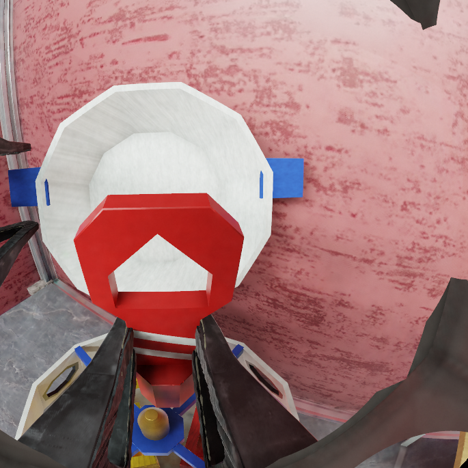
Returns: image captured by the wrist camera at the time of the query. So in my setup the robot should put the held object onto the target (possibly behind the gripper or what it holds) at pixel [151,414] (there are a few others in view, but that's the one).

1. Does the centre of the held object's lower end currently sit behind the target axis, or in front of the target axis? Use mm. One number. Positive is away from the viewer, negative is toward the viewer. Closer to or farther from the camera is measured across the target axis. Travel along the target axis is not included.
10

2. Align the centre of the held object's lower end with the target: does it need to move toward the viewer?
Yes

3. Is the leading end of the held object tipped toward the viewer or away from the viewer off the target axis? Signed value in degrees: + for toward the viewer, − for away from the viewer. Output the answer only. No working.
-5

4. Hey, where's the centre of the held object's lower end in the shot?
(167, 384)

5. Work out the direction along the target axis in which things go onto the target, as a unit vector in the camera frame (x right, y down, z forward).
[0.03, 0.91, 0.41]

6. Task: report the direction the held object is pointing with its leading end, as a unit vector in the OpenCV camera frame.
[0.01, 0.87, 0.49]

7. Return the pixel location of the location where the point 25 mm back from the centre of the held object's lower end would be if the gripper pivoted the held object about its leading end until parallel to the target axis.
(165, 360)

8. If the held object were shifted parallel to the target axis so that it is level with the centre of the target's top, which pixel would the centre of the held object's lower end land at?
(168, 397)
